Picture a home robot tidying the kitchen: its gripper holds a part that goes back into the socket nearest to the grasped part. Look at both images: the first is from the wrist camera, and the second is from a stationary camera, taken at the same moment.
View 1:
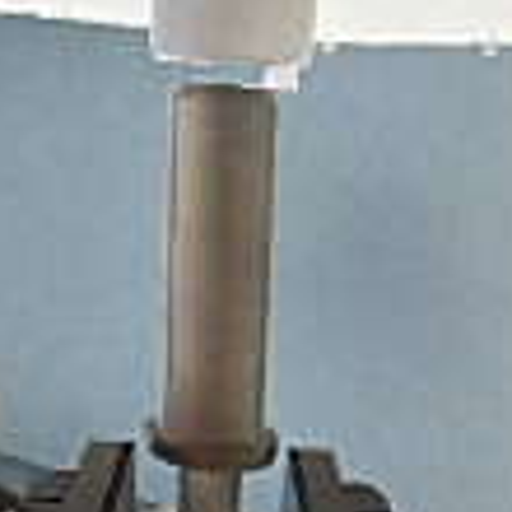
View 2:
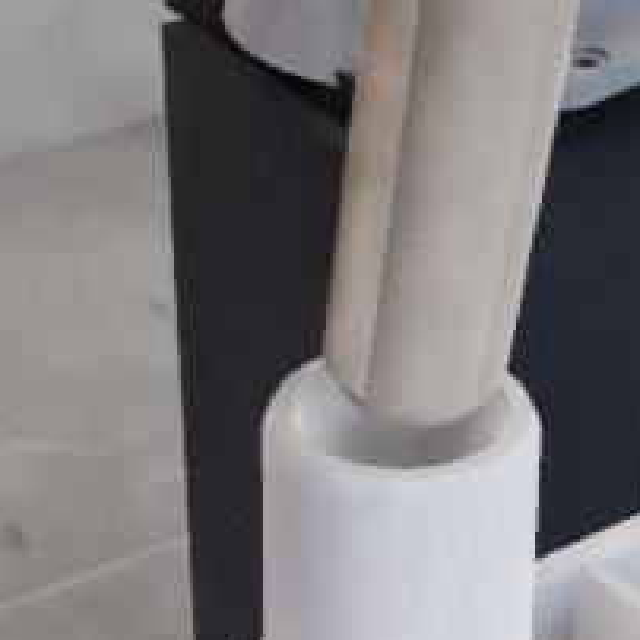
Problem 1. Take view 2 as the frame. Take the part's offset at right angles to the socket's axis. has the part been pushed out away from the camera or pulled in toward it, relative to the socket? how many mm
pulled in toward the camera, 0.7 mm

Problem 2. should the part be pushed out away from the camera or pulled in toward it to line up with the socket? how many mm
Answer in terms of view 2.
pushed out away from the camera, 0.7 mm

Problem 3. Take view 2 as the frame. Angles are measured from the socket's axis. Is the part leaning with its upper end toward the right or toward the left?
Its upper end is leaning toward the right.

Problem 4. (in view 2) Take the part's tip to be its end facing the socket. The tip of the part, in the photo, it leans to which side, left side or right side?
left

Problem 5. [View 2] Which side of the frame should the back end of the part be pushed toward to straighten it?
Left
